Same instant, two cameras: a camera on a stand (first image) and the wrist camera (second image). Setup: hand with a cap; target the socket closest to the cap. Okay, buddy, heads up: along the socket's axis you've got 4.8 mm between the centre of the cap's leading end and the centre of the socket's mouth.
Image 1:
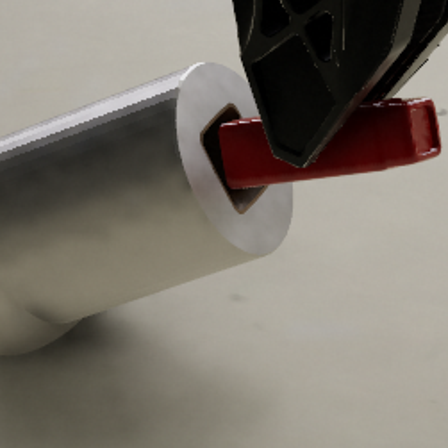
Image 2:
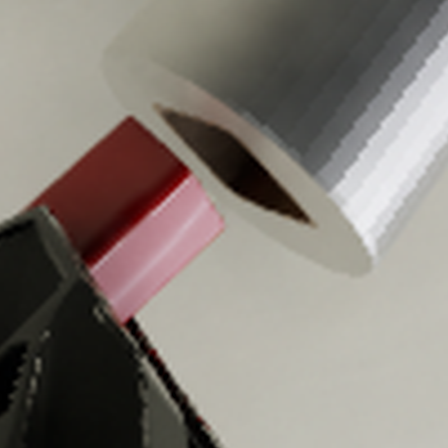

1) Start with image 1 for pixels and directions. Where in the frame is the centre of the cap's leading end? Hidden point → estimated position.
[239, 153]
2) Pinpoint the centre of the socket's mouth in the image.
[235, 158]
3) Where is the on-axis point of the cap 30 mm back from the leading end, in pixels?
[397, 133]
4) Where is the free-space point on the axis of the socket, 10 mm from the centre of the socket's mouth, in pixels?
[285, 140]
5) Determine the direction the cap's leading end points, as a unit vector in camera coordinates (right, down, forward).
[-0.85, 0.10, 0.51]
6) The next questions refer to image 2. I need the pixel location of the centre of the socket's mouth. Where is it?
[233, 165]
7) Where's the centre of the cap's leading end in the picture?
[177, 169]
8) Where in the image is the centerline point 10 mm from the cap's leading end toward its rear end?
[95, 245]
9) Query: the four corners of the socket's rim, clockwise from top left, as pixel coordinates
[149, 103], [231, 131], [319, 228], [234, 196]
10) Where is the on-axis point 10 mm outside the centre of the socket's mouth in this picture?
[168, 249]
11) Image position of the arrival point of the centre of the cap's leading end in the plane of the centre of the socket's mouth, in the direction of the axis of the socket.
[209, 129]
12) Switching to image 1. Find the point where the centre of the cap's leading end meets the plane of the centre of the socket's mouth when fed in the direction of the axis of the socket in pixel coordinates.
[215, 161]
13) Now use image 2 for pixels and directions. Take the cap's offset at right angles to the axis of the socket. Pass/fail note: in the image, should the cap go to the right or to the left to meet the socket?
To the right
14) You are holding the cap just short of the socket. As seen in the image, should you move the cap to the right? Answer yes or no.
Yes
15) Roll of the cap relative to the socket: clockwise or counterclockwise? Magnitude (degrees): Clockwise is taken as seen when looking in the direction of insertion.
clockwise, 17°
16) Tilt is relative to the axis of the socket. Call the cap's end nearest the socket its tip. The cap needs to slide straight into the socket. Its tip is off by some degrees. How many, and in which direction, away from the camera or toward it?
5 degrees, toward the camera.
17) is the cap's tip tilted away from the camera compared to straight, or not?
no
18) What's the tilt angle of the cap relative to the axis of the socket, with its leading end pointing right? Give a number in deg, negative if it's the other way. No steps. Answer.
10
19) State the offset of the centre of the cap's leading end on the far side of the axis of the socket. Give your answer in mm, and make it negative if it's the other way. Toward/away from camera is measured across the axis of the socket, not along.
-5
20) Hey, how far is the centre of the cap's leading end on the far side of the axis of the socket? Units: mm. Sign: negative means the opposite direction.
-5
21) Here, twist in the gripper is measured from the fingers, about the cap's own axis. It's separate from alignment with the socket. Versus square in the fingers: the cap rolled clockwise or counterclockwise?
clockwise
